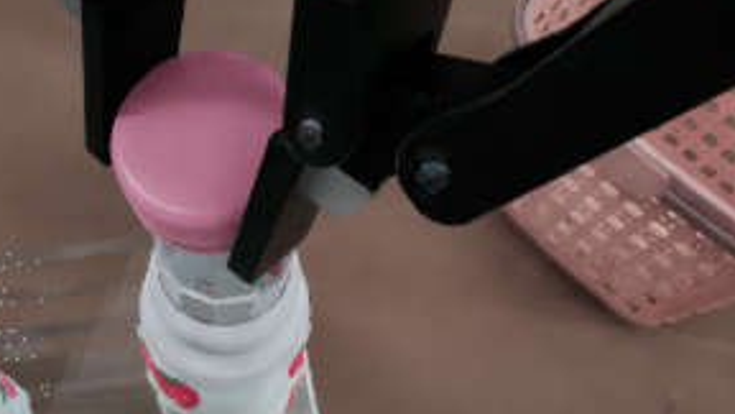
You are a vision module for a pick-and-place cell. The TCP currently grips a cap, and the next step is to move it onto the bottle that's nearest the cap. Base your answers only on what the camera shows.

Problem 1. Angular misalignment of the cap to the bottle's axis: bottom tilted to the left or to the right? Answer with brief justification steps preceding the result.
Bottom at (212, 170)
10 mm back along its center line: (206, 149)
If it were straight, that would be at (211, 142)
The difference has a component of 5.1 px to the left
At about 4.71 px/mm, that's 5.1 / 4.71 = 1.1 mm
Its back end leans asin(1.1 / 10) = 6° that way, so its bottom points to the right
Final answer: Right
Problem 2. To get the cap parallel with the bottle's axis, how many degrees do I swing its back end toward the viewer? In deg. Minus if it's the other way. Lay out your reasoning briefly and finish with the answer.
If it were straight, the cap would be seen about 34° from end-on
It's seen about 27° from end-on
Its back end leans 34 - 27 = 7° toward the viewer, so its bottom points away from the viewer
Final answer: -7
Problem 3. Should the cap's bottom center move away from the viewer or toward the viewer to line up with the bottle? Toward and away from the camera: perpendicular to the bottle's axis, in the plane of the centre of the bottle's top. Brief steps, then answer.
Bottom at (212, 170), bottle at (224, 238)
Gap along the axis ≈ 10.9 mm
Pushed straight on, it lands at (213, 196)
Its miss has a component of 41.9 px away from the viewer
Scale that way ≈ 3.65 px/mm
Offset = 41.9 / 3.65 = 11.5 mm
Final answer: Toward
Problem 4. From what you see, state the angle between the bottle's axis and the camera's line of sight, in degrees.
28
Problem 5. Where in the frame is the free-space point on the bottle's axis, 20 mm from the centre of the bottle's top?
(224, 192)
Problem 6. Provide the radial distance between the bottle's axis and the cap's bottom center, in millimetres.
11.7
